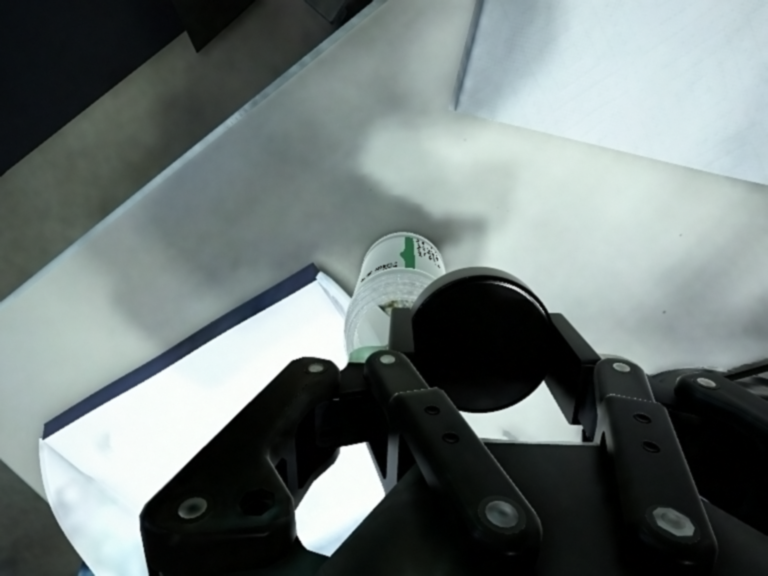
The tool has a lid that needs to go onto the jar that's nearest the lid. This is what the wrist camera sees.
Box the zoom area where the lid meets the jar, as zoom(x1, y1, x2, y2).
zoom(210, 110, 660, 560)
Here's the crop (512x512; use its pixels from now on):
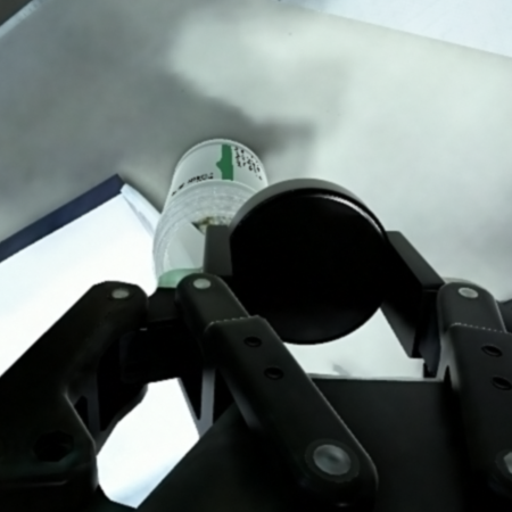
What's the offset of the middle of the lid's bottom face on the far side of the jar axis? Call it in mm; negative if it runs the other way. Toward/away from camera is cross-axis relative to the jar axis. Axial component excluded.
-3.9
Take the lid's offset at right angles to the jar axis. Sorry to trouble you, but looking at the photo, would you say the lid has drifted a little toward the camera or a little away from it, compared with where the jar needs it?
toward
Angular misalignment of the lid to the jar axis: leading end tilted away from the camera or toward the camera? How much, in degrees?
away, 3°
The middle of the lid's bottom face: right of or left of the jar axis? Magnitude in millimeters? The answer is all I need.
right, 27.5 mm
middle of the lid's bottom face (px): (301, 254)
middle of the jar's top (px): (217, 268)
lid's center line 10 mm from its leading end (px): (306, 267)
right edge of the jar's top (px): (282, 259)
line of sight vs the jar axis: 26°
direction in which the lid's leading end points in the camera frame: [0.05, -0.27, 0.96]
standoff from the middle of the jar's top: 6.5 mm
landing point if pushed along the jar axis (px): (298, 246)
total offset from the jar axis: 27.7 mm
